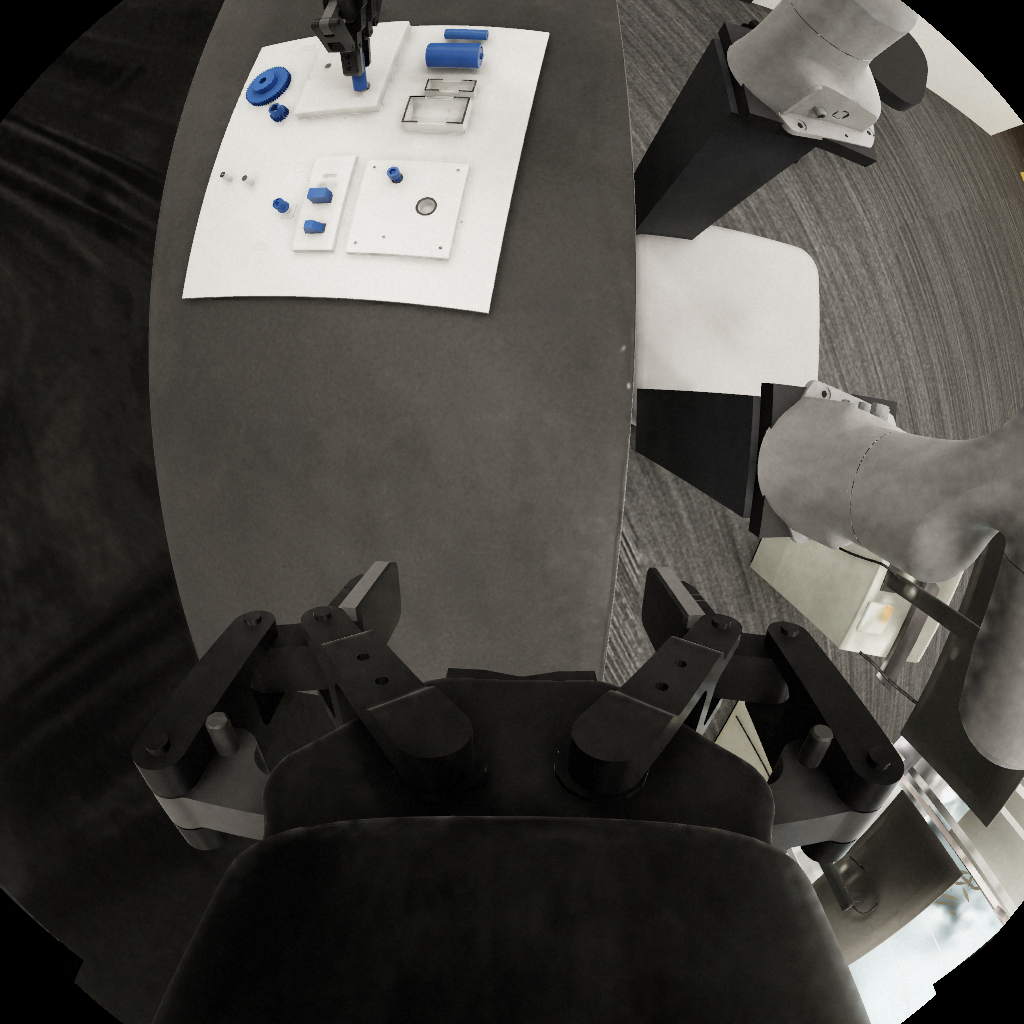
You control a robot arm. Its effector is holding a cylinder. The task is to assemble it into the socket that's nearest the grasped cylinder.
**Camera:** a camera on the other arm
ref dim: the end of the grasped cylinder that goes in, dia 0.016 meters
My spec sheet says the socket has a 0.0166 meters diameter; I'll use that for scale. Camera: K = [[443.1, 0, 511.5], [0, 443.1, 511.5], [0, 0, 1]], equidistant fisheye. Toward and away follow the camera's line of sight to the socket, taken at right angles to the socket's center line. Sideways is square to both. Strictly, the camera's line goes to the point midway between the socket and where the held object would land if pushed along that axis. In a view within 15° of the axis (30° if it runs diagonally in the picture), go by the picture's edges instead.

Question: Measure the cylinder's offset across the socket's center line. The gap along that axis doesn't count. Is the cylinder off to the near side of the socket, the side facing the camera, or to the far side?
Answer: near
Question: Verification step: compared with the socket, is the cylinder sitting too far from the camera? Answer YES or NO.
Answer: NO
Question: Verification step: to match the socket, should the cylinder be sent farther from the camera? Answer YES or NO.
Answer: YES
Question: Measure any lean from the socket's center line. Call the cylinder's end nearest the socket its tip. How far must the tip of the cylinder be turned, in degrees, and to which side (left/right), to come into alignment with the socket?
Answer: 16 degrees, right
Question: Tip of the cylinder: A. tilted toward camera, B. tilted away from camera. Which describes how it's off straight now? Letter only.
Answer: A
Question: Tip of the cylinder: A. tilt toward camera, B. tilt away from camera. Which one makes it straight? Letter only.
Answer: B
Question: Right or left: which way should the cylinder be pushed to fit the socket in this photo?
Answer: It should be pushed to the right.
